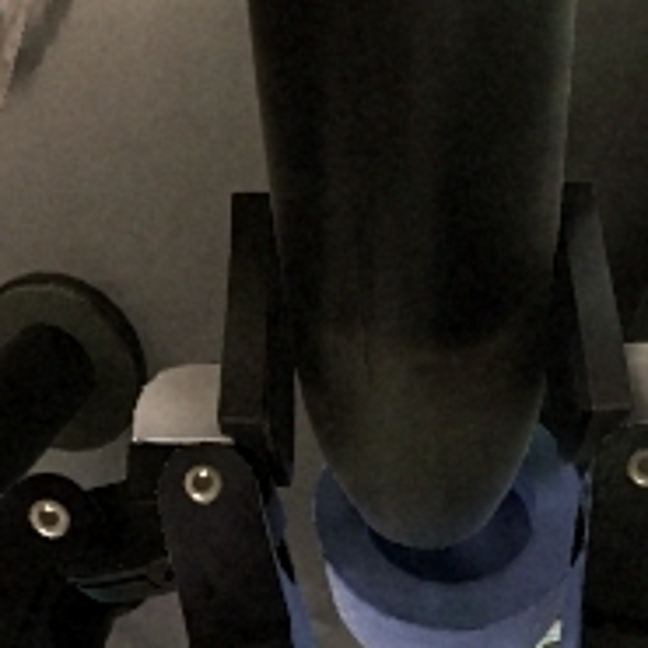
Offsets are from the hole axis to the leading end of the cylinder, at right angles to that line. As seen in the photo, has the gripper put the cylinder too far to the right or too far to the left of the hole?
It has put it too far to the left.
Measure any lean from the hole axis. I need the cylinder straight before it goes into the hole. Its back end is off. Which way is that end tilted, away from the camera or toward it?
Away from the camera.
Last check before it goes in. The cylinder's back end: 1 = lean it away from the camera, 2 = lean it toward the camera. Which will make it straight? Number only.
2
